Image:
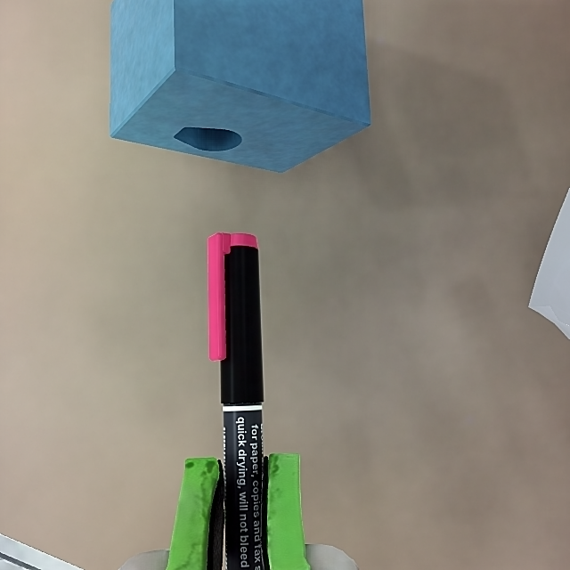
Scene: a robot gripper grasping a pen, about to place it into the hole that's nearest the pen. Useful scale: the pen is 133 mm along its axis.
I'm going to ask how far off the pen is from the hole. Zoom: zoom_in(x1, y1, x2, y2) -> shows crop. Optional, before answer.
zoom_in(80, 80, 430, 430)
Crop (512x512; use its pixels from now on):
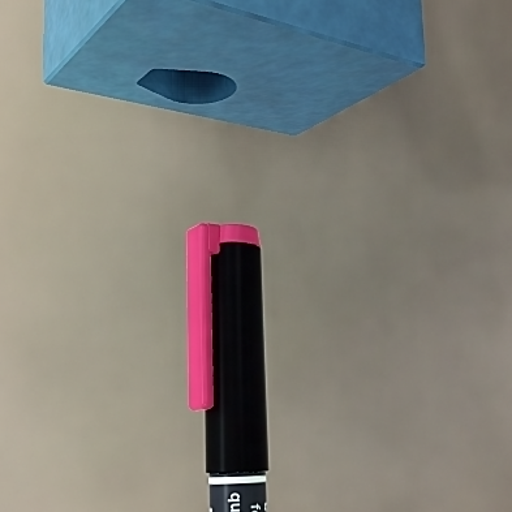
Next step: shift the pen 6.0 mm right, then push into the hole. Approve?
No. That move goes the wrong way. Shift the pen 6.0 mm left. Then slide it straight in.
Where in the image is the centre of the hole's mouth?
(188, 86)
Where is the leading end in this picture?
(224, 229)
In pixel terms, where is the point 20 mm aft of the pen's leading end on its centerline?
(226, 335)
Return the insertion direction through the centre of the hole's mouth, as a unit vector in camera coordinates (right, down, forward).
[-0.04, -0.99, 0.16]
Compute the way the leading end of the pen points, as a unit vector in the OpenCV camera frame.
[-0.04, -0.98, 0.18]
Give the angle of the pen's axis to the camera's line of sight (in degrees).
75
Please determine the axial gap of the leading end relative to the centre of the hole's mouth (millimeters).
28.1
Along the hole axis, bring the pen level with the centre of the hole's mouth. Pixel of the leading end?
(220, 87)
